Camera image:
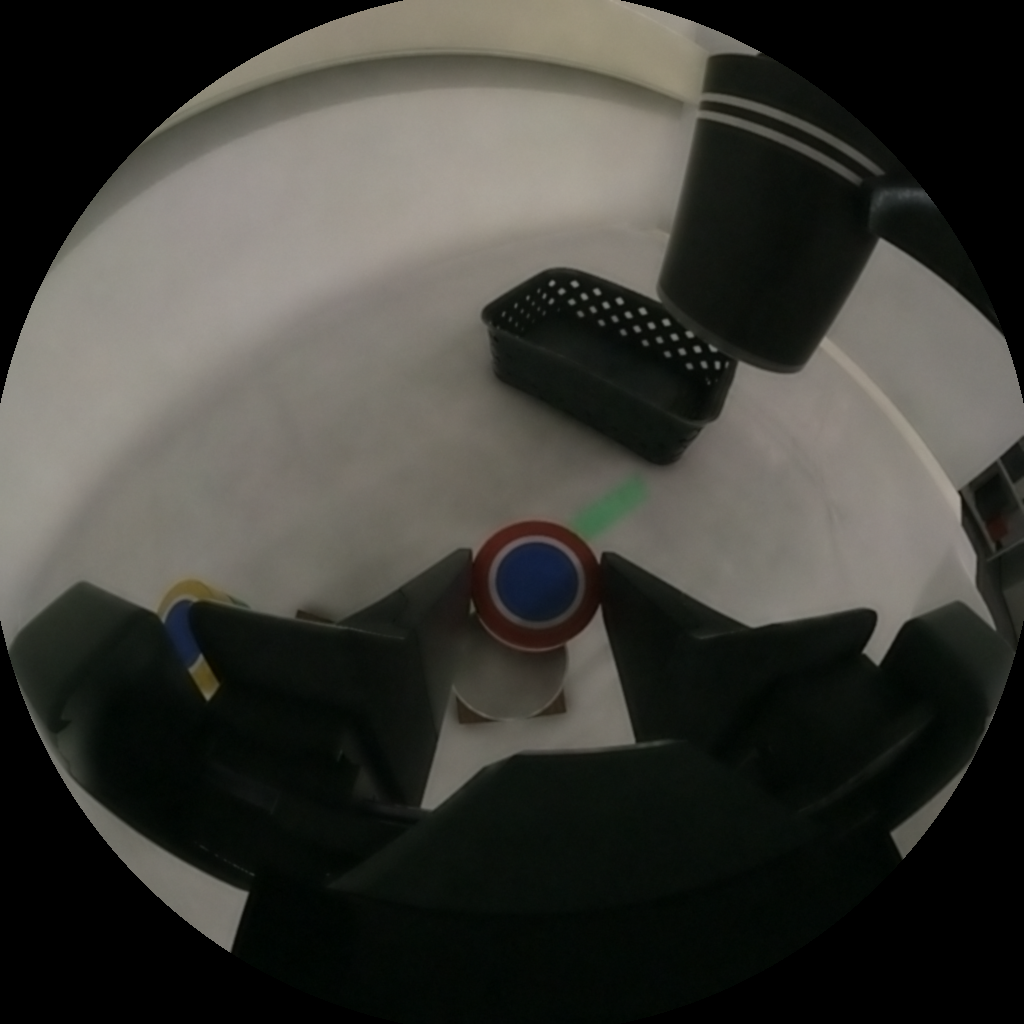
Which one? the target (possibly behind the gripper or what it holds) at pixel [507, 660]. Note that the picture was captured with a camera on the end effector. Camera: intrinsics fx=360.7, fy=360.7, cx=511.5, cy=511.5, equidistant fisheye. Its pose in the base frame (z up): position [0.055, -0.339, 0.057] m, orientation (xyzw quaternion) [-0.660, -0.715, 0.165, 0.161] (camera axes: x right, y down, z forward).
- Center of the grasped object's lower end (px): (533, 591)
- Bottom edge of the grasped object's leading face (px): (534, 651)
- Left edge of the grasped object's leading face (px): (472, 590)
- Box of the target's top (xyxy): [445, 600, 569, 721]
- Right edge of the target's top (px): (570, 659)
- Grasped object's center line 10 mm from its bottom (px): (536, 583)
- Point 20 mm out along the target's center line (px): (507, 656)
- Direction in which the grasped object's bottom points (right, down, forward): [-0.02, 0.44, 0.90]
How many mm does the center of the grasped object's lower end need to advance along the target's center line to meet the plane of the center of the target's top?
Hard to tell when looking along the axis: roughly 0 to 6 mm. A look from the side would settle it.
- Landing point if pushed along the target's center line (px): (533, 592)
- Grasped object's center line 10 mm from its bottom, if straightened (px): (536, 583)
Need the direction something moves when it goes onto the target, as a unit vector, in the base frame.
[0.00, 0.00, -1.00]
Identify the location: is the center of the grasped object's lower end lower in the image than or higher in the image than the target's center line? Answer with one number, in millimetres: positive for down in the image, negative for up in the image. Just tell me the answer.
-23.0
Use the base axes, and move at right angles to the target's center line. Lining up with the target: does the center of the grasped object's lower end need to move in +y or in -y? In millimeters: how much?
-y, 6.9 mm
